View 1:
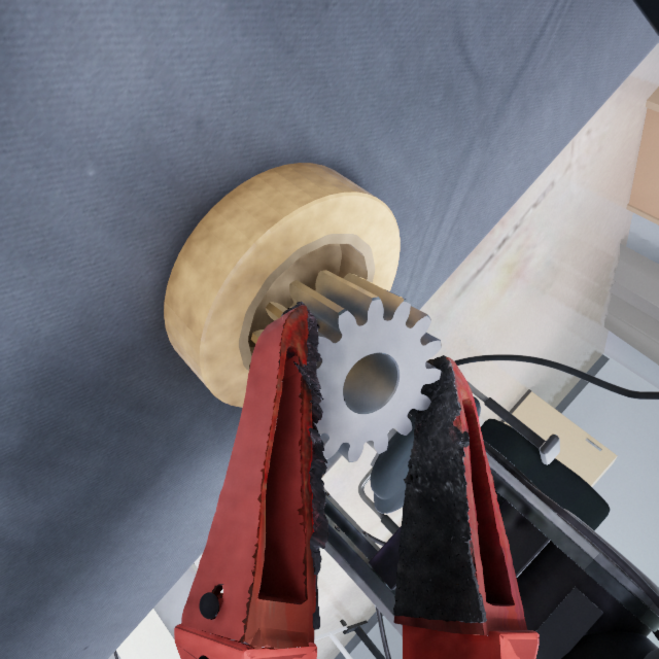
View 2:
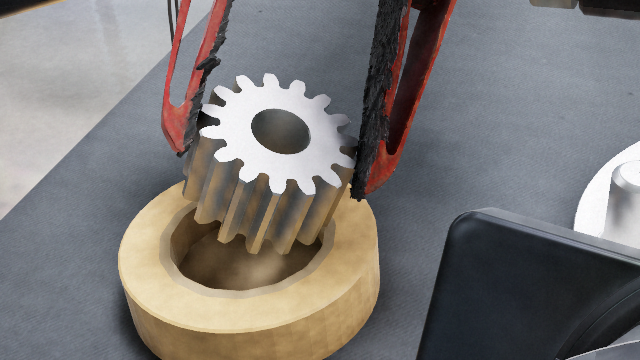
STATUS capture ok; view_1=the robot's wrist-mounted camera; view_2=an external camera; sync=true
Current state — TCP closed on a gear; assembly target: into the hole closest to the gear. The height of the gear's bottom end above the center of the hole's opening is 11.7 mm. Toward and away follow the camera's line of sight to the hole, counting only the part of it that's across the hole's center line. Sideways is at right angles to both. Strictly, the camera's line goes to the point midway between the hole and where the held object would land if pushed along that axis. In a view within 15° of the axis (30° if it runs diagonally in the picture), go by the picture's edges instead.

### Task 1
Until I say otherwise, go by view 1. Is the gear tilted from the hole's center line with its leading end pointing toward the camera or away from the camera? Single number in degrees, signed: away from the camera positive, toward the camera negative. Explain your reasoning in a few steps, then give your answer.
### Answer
If it were straight, the gear would be seen about 60° from end-on
It's seen about 36° from end-on
Its back end leans 60 - 36 = 24° toward the camera, so its leading end points away from the camera
So: 24
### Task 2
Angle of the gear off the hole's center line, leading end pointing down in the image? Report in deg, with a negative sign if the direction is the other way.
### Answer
3
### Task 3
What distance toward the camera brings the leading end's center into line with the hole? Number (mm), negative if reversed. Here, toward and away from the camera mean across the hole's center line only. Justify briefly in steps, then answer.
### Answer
View 1: leading end at (321, 345), hole at (311, 310)
View 2: leading end at (257, 192), hole at (247, 235)
Let g be the gap along the axis, d the offset away from view 1's camera, and s the offset downward in view 1
s ≈ 5.5 mm
In view 1 it looks 8.4 mm out along the axis: 0.84 g + 0.55 d - 0.01 s = 8.4
In view 2 it looks 4.9 mm across the axis (right is positive): -0.86 d + 0.51 s = 4.9
Solving: g = 11.7 mm, d = -2.4 mm
So: -2.4
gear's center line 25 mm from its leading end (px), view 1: (371, 383)
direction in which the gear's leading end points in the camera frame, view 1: [-0.48, -0.33, 0.81]
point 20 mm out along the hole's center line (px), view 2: (237, 178)
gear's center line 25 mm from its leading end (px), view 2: (280, 131)
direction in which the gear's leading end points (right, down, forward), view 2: [-0.29, 0.63, 0.72]
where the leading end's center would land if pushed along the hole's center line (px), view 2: (263, 224)
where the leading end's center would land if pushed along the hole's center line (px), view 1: (295, 321)
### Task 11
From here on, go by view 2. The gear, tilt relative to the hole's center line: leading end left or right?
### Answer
left
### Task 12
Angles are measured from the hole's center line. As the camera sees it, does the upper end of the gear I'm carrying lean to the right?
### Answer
Yes
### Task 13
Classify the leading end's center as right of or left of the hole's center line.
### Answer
right
